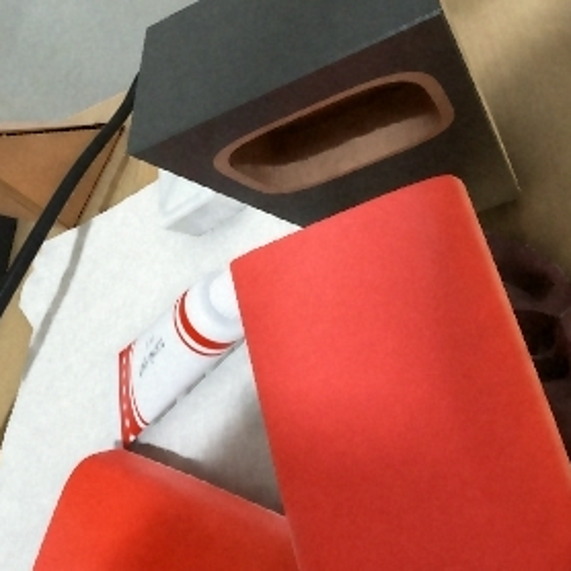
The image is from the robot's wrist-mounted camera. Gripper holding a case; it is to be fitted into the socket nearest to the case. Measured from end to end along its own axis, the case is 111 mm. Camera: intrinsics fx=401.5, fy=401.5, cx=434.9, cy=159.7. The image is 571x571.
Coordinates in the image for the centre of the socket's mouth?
(337, 141)
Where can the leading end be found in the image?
(349, 222)
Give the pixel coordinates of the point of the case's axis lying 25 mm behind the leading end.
(395, 371)
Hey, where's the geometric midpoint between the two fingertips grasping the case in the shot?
(479, 557)
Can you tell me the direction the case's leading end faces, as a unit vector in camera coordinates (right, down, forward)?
[-0.34, -0.91, 0.24]
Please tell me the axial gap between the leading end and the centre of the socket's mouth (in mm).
19.9
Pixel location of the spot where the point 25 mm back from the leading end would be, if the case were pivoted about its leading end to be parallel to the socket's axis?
(372, 383)
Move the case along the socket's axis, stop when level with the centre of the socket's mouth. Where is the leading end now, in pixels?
(336, 129)
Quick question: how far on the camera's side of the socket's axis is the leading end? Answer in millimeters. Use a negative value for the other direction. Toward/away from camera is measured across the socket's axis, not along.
4.4
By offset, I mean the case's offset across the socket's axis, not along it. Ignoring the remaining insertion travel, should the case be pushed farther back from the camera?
Yes.
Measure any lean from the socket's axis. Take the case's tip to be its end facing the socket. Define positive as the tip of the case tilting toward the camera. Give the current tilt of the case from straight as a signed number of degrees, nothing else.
13
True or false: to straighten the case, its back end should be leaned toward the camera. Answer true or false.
true
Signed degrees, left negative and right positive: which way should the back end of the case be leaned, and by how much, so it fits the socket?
-9°
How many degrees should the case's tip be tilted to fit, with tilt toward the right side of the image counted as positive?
9°
